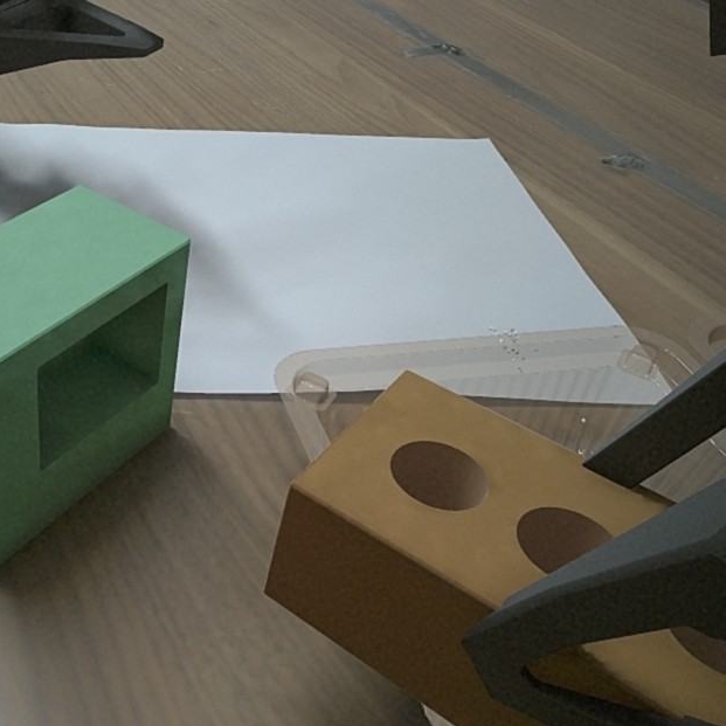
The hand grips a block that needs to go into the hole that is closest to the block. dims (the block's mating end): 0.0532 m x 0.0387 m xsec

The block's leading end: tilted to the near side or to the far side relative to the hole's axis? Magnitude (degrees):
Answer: 1° to the far side

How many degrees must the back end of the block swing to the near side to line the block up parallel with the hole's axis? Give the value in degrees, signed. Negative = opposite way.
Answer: -1
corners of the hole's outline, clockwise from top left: (36, 368), (167, 281), (158, 382), (39, 472)
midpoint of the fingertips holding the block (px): (515, 585)
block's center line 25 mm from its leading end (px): (430, 534)

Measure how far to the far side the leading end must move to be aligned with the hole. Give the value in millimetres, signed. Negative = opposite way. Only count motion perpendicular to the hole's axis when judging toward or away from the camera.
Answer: +9.7

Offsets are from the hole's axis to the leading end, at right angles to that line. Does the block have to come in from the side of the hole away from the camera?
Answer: No
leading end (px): (334, 478)
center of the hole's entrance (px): (104, 376)
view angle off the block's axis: 76°
